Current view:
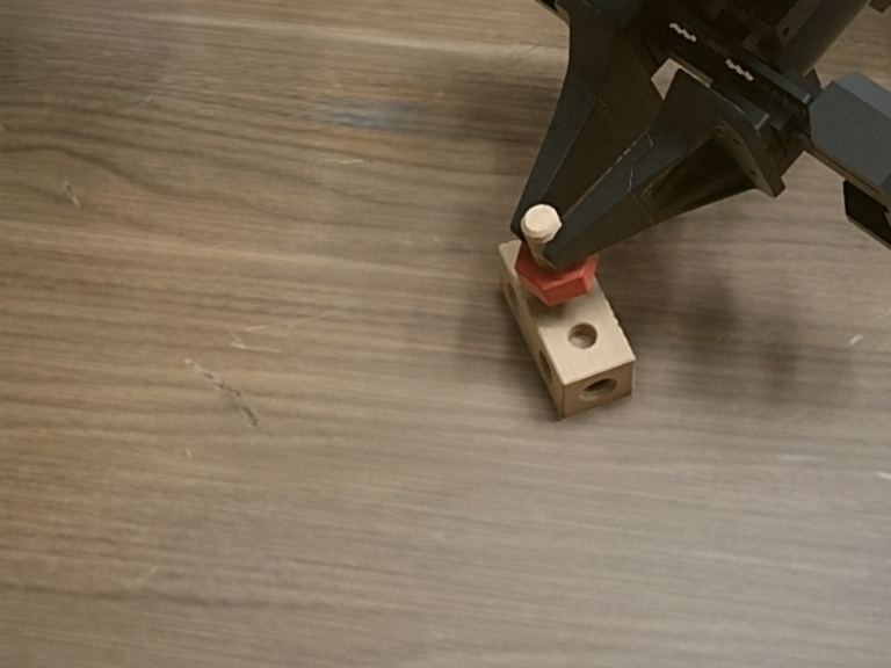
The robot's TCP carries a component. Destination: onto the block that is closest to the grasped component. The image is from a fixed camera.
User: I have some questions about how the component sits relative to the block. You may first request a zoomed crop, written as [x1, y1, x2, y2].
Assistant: [420, 130, 720, 430]
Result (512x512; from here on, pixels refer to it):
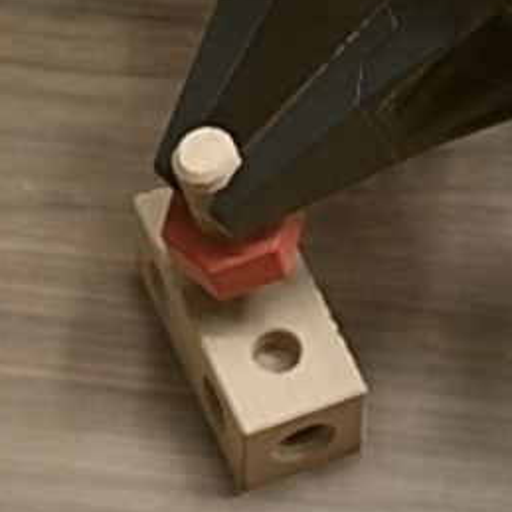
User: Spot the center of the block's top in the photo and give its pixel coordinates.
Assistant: [247, 290]
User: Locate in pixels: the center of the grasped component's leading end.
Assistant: [238, 241]
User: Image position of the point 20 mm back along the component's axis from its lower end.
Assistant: [217, 190]
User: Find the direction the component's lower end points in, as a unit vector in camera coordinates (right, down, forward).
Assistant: [0.25, 0.45, 0.86]
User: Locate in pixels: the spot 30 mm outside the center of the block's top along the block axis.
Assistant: [249, 211]
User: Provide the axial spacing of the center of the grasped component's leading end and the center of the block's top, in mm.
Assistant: 13
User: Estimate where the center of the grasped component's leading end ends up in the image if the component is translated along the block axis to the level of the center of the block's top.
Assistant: [238, 274]
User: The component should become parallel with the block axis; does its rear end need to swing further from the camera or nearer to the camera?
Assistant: Further
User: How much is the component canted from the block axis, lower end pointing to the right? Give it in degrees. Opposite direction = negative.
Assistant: 12
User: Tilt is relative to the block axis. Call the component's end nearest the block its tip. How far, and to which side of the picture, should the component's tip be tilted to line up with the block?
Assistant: 12° to the left
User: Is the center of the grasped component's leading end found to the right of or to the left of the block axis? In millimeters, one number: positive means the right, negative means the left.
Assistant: -2
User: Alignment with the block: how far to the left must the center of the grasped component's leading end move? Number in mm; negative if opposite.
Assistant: -2
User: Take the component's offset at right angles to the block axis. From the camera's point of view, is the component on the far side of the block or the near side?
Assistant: The far side
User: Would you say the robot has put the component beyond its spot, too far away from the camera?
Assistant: Yes
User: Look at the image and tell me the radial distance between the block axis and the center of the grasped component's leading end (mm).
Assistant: 4
